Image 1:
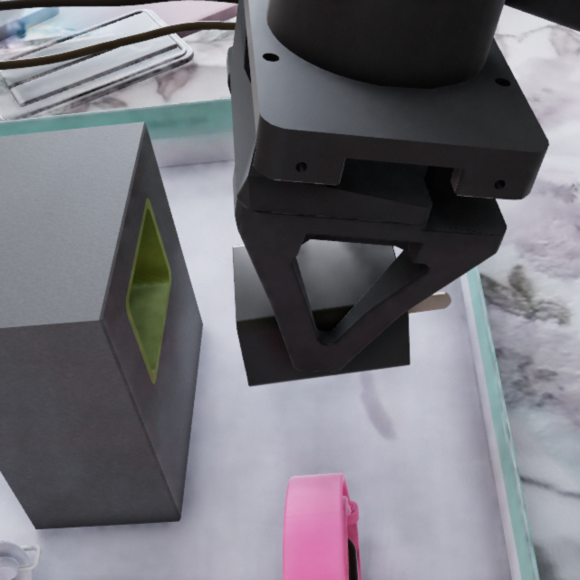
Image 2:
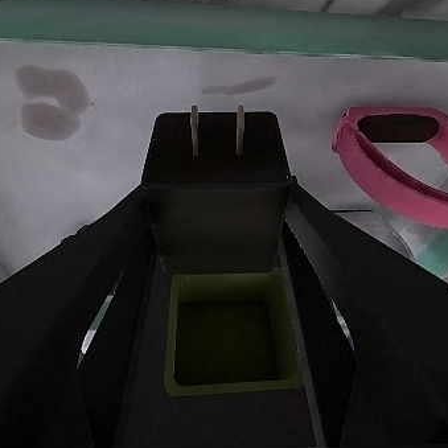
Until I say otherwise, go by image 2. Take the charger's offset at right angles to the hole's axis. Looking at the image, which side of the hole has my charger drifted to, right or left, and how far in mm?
Left, 14.1 mm

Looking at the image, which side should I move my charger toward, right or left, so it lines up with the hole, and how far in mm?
Right, 14.1 mm

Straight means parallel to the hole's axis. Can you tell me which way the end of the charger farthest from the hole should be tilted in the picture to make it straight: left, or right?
Right

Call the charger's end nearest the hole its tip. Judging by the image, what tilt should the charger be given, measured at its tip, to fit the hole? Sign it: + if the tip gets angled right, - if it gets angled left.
-5.7°

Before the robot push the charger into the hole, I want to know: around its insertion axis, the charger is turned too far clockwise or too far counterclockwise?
Too far clockwise

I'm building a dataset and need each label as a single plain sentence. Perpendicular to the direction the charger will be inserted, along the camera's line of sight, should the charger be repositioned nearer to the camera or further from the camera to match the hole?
It should be repositioned nearer to the camera.

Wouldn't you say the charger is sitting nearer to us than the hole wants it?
No
